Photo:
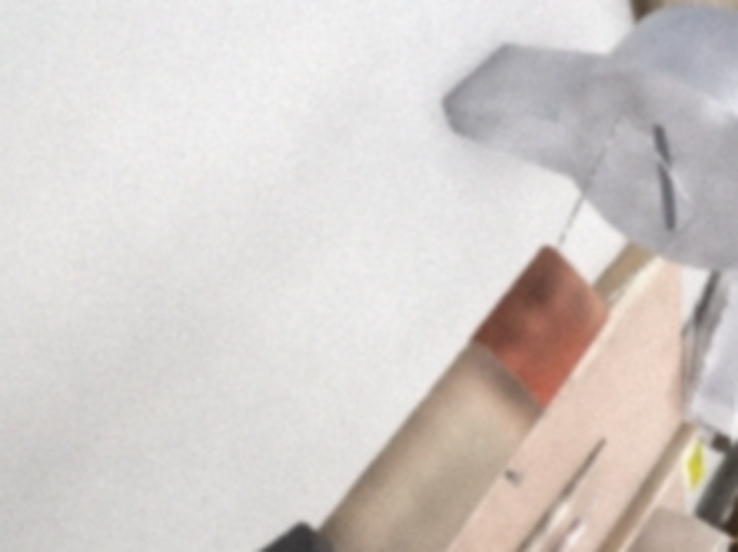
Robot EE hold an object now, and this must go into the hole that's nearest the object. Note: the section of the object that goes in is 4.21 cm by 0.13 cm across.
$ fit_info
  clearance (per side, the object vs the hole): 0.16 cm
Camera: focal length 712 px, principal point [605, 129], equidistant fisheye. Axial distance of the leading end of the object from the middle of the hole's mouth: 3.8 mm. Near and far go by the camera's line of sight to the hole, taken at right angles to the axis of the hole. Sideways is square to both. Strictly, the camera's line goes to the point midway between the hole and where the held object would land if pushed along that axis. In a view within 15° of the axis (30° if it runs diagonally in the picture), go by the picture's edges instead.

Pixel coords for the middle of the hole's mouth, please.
[666, 181]

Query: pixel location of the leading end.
[664, 162]

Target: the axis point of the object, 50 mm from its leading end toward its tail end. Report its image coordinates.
[575, 286]

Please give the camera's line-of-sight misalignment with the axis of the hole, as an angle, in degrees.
52 degrees

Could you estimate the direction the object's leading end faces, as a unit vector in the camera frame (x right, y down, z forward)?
[0.50, -0.61, 0.62]

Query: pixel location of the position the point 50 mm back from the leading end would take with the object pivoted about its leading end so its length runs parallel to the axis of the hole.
[574, 284]

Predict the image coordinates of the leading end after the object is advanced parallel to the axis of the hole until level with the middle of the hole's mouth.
[670, 154]

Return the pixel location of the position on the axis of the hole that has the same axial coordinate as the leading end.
[660, 189]

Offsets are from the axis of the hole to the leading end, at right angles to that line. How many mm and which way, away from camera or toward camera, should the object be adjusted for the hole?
11.9 mm away from the camera.

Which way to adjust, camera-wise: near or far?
Far.

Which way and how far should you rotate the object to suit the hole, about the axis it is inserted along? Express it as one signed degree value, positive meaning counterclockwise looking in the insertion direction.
-29°

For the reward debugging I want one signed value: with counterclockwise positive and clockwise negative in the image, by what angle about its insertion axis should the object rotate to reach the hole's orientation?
-29°
